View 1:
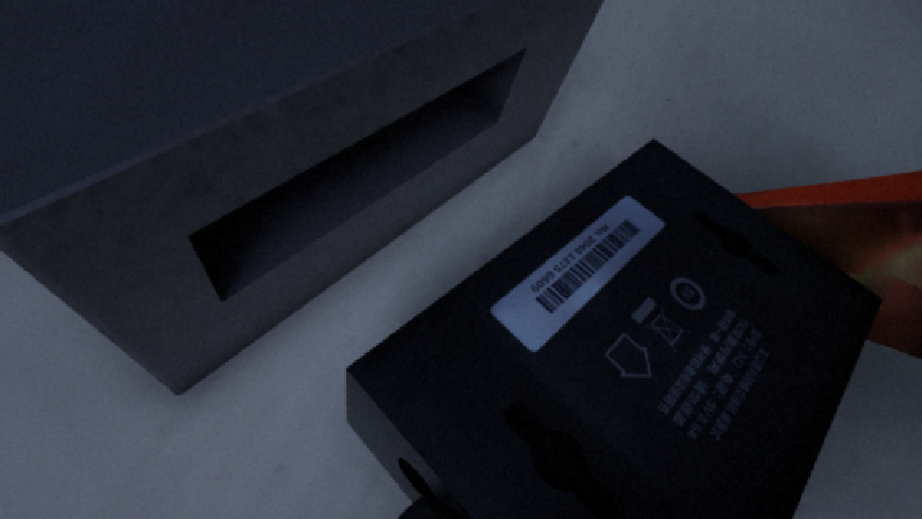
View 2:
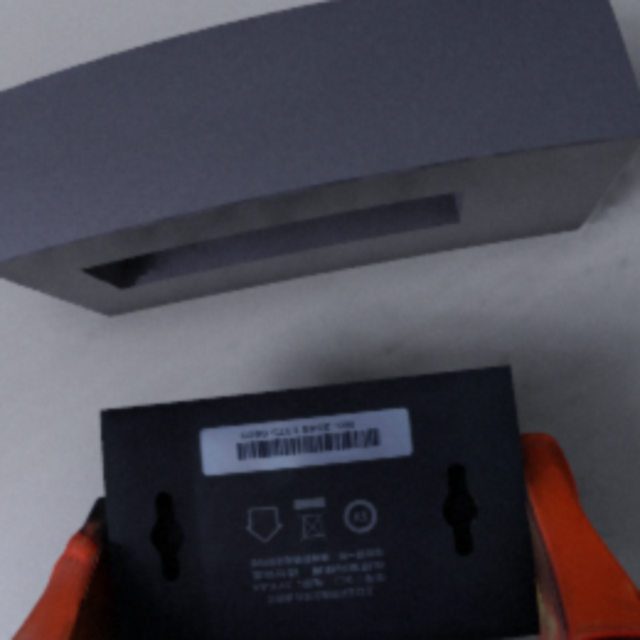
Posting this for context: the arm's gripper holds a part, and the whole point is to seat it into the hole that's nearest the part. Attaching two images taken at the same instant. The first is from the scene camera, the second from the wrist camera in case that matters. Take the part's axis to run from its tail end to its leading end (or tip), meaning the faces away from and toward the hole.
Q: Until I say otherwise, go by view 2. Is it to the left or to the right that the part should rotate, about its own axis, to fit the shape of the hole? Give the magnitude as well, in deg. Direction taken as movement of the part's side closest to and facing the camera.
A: left, 3 degrees
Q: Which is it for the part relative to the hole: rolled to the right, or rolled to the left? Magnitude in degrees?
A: right, 3 degrees
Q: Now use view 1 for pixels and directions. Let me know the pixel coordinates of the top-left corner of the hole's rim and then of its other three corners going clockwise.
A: [187, 236], [527, 47], [497, 121], [221, 302]
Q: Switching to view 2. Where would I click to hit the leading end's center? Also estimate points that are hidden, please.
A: [305, 396]
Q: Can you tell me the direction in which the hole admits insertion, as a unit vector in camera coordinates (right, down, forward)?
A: [-0.16, -0.98, 0.08]
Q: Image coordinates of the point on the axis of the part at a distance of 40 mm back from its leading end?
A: [324, 589]
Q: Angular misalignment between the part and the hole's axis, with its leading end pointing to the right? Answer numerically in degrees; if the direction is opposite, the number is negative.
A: +4
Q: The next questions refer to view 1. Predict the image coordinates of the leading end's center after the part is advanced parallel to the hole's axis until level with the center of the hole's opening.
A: [399, 149]
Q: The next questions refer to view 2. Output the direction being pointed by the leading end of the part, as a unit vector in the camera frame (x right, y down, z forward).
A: [-0.10, -0.98, 0.17]
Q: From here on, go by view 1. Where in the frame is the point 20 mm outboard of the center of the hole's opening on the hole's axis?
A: [458, 223]
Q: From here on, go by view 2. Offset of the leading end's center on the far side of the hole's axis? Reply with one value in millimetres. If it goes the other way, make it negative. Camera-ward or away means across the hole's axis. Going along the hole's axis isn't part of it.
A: -2.7
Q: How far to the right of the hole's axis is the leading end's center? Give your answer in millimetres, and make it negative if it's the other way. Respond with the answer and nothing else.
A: +1.6
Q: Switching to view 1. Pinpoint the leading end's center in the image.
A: [521, 260]
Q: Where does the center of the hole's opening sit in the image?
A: [391, 161]
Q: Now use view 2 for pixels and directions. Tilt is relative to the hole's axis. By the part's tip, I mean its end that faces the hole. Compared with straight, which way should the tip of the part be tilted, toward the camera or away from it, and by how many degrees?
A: Toward the camera, 5°
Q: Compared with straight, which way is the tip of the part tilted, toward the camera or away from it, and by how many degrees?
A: Away from the camera, 5°
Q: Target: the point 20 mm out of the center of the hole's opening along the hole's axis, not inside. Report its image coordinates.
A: [287, 331]
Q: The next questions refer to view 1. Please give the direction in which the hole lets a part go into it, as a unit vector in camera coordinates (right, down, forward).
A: [-0.71, -0.67, 0.20]
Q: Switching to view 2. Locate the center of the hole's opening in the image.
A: [274, 242]
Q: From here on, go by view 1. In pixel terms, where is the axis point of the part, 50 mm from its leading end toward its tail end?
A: [749, 464]
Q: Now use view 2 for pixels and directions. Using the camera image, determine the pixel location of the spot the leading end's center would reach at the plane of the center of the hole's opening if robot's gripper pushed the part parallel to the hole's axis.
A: [280, 238]
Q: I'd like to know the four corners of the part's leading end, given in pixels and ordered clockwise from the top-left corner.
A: [99, 409], [510, 364], [495, 383], [138, 422]
